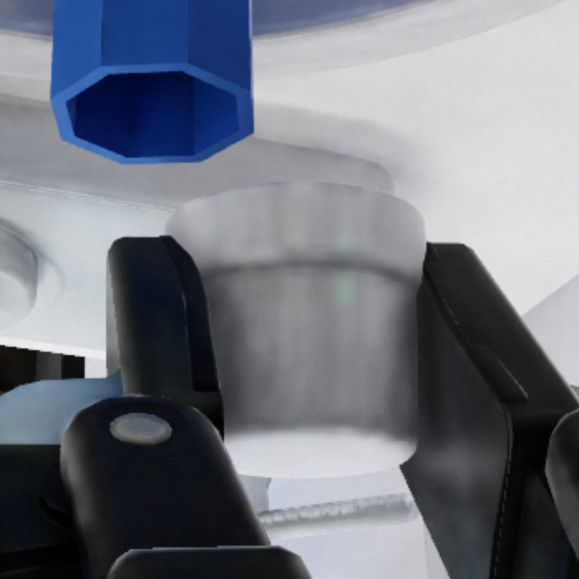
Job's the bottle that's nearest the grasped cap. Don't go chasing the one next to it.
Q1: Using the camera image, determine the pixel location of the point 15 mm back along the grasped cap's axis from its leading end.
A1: (298, 374)

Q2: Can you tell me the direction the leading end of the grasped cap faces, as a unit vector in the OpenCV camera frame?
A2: [0.03, -0.92, 0.39]

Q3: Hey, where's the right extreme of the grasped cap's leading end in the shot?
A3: (424, 224)

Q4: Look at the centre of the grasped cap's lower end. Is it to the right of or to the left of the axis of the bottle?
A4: right

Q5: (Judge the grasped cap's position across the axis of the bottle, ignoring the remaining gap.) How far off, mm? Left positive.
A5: -13.2 mm

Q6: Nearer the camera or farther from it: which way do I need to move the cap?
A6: Nearer the camera.

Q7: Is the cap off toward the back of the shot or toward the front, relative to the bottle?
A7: Toward the back

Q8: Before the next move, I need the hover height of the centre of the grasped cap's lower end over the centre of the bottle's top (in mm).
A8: 5.9

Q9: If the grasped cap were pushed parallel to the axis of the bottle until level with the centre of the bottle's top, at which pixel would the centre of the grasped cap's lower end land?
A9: (290, 172)

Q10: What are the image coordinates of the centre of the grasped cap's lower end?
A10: (293, 225)

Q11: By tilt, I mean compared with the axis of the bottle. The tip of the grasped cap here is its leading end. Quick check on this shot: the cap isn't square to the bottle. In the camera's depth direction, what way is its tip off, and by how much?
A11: Toward the camera, 7°

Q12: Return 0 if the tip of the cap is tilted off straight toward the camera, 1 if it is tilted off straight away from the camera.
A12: 0

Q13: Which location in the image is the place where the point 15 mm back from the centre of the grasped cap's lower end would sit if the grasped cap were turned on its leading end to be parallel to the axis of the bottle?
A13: (299, 367)

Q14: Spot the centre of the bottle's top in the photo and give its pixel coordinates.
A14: (153, 117)

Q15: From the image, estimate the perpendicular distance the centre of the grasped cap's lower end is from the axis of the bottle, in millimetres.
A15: 17.6
